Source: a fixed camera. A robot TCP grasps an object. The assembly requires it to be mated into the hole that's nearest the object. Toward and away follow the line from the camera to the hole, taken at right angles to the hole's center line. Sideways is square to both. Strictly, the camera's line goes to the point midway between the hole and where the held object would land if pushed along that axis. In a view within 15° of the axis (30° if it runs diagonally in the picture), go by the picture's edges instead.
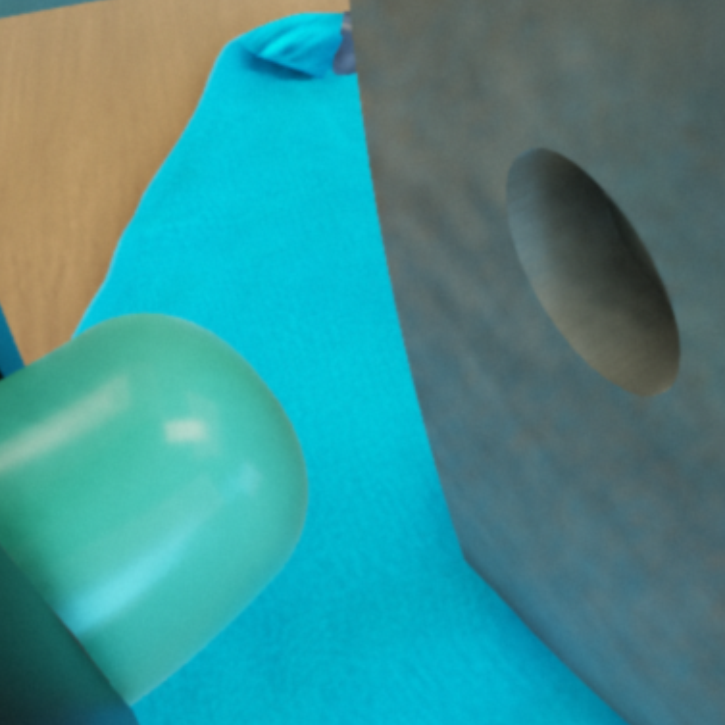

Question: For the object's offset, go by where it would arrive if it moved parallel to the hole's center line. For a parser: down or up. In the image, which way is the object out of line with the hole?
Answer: up
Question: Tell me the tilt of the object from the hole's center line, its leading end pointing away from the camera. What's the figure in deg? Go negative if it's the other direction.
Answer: -9
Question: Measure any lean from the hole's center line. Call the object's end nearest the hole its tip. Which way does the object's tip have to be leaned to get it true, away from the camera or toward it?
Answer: Away
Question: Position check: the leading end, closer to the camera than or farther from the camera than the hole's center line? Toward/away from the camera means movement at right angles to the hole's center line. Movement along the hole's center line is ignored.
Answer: Farther
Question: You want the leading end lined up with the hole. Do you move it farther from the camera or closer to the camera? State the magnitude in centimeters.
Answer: Closer, 0.18 cm
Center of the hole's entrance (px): (585, 276)
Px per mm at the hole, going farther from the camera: 5.0
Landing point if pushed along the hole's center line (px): (568, 265)
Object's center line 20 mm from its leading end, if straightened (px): (66, 522)
